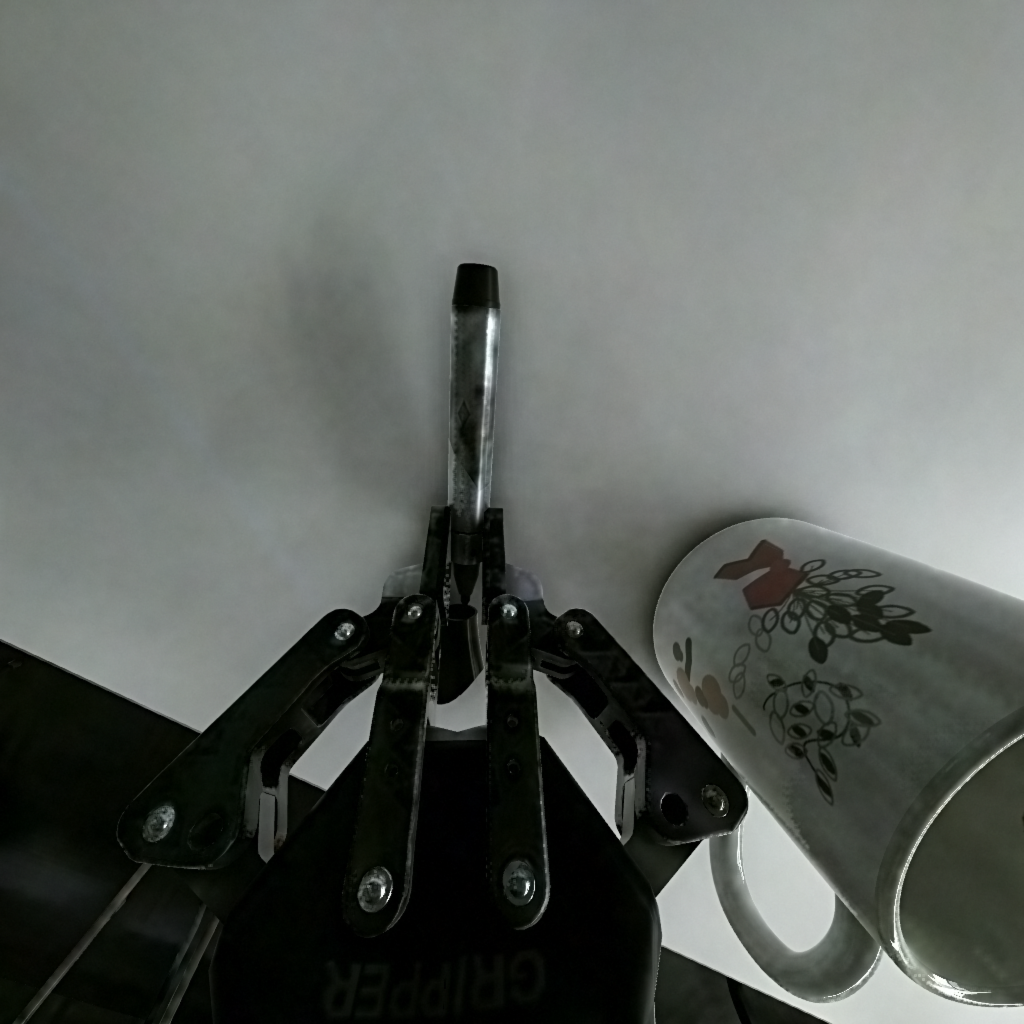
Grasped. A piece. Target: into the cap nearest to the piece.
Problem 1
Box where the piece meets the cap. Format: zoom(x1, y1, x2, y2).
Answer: zoom(400, 540, 500, 640)
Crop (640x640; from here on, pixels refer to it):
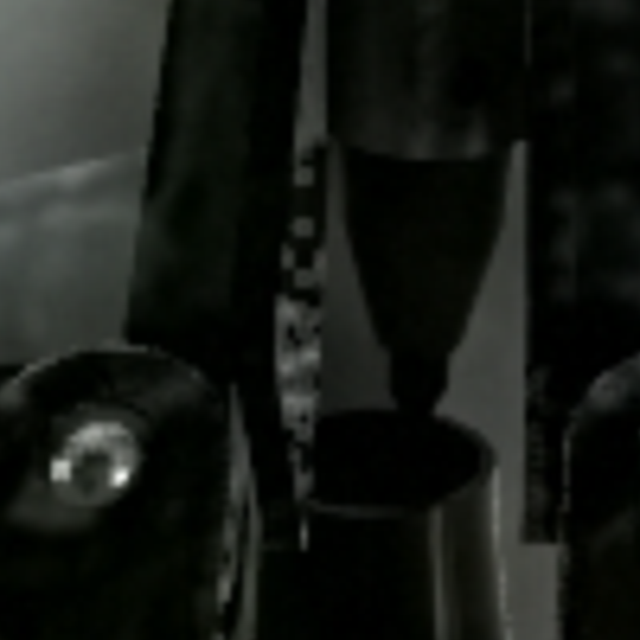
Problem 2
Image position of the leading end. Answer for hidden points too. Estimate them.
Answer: (416, 419)
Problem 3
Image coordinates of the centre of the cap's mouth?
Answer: (373, 458)
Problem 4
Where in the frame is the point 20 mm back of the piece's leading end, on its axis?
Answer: (426, 149)
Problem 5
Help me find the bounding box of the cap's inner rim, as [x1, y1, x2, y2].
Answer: [263, 411, 481, 509]
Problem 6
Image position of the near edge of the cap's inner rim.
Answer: (369, 509)
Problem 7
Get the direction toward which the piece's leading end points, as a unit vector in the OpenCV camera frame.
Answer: [-0.08, 0.92, 0.38]
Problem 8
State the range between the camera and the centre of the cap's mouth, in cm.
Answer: 16.8 cm
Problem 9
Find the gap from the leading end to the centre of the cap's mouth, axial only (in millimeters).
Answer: 1.4
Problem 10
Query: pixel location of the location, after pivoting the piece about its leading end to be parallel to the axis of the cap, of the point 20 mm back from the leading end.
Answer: (431, 124)
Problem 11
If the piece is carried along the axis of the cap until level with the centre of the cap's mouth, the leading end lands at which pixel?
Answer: (415, 439)
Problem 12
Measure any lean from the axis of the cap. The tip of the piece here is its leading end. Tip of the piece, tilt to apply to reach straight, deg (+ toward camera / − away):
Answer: 11°
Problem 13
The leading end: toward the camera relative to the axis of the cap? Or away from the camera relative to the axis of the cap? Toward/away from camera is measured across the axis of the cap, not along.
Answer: away
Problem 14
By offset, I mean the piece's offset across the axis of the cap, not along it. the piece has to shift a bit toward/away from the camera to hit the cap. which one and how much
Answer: toward, 2.8 mm
